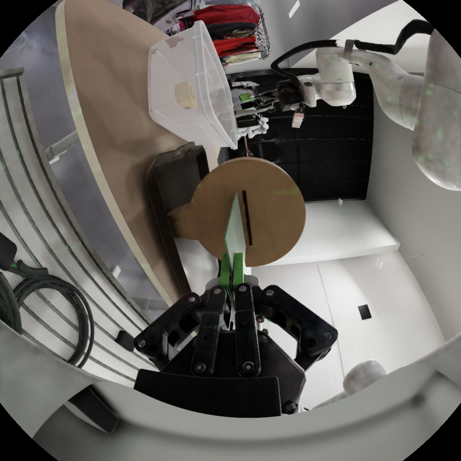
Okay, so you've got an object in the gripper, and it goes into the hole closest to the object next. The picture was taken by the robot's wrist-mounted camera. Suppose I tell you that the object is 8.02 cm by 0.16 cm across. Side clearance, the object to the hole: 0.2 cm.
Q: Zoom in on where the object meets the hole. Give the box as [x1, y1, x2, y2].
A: [180, 160, 300, 280]
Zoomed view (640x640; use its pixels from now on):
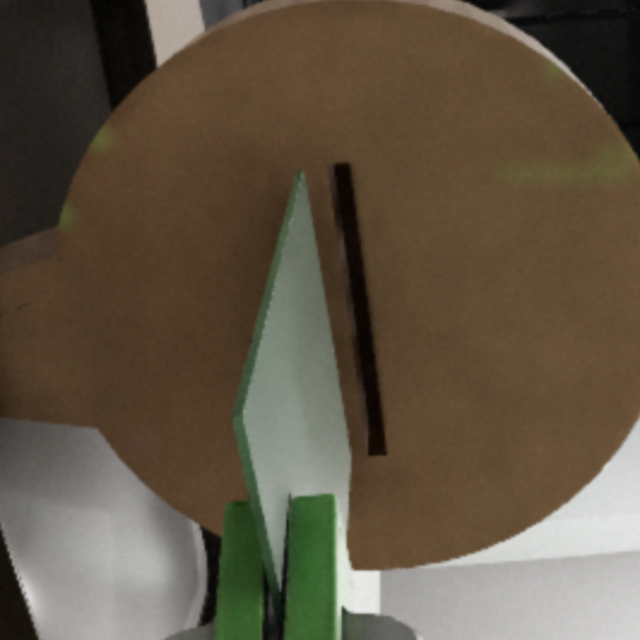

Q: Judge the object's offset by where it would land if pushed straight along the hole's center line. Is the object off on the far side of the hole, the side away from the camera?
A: No

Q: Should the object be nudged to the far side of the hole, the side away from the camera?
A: Yes

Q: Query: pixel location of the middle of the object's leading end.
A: (326, 321)

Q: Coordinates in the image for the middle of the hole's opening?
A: (359, 318)

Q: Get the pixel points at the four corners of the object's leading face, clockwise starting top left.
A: (297, 169), (303, 168), (351, 456), (345, 457)

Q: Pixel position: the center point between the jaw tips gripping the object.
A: (290, 543)

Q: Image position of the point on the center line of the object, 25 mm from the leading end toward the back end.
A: (320, 365)

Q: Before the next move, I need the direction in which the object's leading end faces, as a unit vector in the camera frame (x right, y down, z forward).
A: [0.10, -0.45, 0.89]

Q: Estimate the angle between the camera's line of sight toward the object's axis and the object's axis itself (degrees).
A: 24.2°

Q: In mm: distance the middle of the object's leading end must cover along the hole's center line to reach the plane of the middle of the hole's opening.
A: 11 mm

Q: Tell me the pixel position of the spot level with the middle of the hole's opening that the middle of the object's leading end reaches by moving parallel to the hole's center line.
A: (328, 304)

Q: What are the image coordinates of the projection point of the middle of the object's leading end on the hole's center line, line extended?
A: (357, 335)

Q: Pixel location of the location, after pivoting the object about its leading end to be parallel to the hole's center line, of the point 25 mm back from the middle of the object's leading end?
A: (318, 365)
